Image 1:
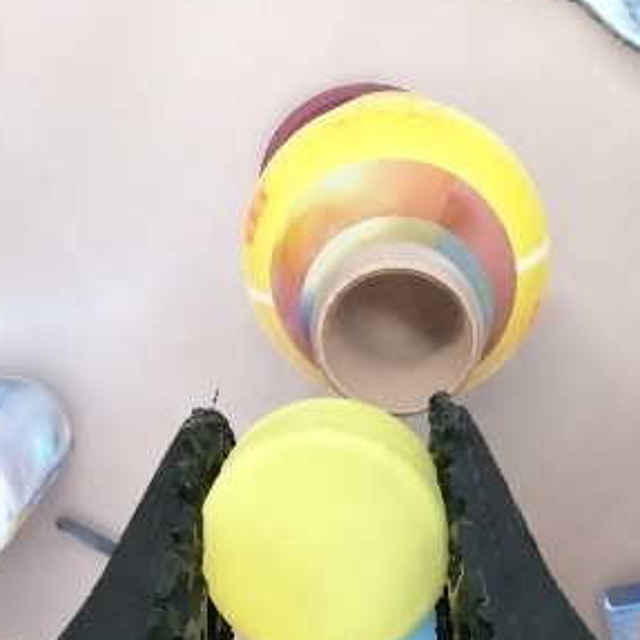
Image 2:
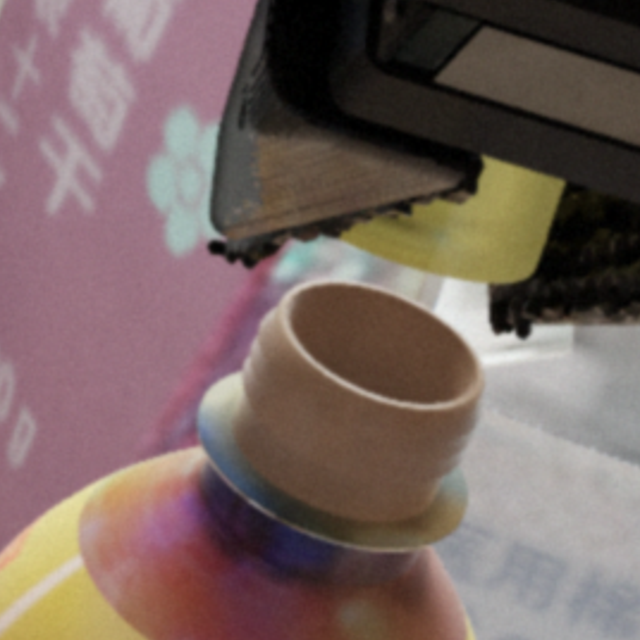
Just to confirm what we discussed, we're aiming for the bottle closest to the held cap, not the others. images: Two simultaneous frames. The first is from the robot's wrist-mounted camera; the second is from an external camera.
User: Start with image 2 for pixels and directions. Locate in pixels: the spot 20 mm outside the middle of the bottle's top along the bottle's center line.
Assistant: [444, 200]
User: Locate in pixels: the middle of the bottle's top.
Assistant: [382, 344]
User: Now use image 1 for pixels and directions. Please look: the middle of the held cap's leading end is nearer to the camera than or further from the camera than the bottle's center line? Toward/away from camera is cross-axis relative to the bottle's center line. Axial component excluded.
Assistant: Further
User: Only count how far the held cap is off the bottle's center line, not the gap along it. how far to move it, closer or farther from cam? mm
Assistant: closer, 16 mm
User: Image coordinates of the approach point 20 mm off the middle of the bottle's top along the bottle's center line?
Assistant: [397, 394]
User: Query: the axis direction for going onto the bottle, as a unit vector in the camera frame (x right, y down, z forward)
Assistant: [0.12, -0.51, 0.85]
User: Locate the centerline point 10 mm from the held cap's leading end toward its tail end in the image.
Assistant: [325, 536]
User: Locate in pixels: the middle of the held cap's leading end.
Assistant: [330, 509]
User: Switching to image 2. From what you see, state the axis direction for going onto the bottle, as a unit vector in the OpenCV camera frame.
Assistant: [-0.32, 0.79, 0.52]
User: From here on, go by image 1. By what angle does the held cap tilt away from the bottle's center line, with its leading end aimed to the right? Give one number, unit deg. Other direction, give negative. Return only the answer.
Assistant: 0
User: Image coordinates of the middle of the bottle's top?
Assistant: [397, 342]
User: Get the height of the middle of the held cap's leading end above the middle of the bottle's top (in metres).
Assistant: 0.024 m
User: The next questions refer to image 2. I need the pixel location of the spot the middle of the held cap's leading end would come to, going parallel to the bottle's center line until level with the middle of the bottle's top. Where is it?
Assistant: [321, 402]
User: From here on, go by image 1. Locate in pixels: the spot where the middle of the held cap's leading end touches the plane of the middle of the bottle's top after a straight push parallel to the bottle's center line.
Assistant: [342, 430]
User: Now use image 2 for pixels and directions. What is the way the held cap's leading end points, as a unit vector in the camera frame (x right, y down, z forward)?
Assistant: [-0.32, 0.89, 0.32]
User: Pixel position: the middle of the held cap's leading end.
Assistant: [398, 222]
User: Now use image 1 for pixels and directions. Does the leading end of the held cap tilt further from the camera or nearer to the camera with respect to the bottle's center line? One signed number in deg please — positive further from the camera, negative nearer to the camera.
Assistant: 13
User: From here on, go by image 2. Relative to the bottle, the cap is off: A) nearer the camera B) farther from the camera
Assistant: A
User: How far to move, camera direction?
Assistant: 17 mm away from the camera.
